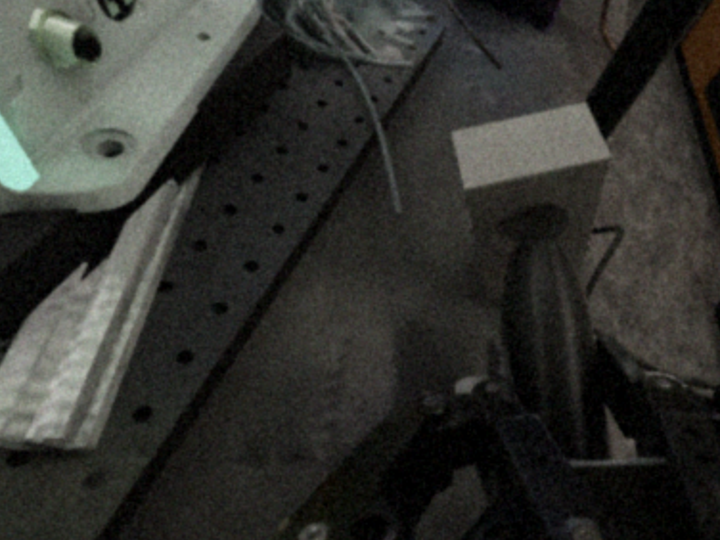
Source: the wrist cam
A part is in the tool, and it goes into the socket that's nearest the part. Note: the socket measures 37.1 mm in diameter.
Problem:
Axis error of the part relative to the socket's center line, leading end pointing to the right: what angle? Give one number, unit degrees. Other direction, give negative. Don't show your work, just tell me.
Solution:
10

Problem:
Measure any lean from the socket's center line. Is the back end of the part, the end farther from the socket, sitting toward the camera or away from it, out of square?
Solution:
Away from it

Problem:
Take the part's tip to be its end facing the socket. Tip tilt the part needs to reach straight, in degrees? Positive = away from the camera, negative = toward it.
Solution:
+4°

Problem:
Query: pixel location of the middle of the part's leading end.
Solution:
(537, 250)

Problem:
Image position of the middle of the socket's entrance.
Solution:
(530, 229)

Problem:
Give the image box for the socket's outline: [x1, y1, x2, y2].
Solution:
[492, 202, 569, 252]

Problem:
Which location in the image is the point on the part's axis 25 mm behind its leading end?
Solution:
(542, 302)

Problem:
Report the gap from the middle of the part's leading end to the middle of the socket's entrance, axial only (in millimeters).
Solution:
12

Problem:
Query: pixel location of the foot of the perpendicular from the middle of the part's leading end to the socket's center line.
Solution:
(537, 250)

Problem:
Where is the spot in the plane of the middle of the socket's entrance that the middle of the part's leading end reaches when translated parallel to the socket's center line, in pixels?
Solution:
(530, 229)
